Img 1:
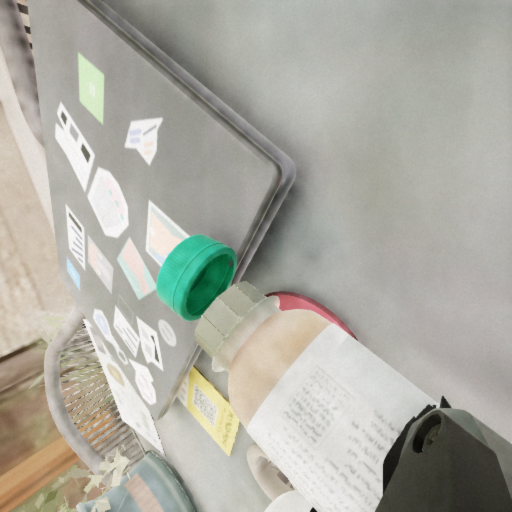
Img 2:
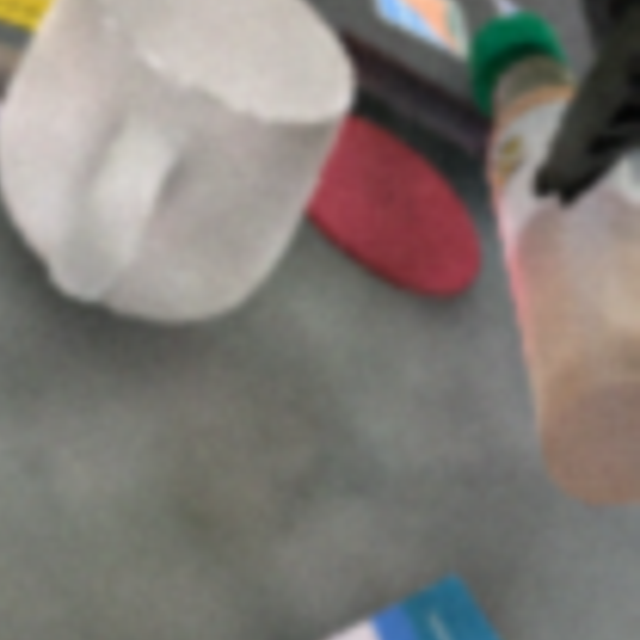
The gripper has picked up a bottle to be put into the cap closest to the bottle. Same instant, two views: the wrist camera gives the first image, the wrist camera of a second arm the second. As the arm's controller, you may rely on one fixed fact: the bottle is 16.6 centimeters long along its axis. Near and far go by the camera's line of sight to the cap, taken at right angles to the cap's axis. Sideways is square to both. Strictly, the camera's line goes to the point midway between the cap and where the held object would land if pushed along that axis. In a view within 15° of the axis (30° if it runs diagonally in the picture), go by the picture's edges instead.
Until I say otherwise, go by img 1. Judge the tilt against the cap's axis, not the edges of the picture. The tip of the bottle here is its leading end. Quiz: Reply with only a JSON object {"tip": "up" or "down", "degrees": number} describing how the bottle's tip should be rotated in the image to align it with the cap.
{"tip": "down", "degrees": 7.9}

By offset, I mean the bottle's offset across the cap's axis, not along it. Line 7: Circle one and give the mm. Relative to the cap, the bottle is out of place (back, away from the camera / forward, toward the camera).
Forward, toward the camera, 4.0 mm

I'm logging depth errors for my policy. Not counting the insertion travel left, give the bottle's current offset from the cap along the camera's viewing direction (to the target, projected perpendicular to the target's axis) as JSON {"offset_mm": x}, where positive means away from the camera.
{"offset_mm": -4.0}

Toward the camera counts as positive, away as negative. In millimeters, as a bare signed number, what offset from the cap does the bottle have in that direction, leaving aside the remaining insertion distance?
4.0

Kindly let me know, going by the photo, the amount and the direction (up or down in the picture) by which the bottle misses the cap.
Down, 7.0 mm

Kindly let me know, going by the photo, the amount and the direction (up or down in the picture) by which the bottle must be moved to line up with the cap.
Up, 7.0 mm

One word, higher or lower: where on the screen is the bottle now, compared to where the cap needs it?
lower
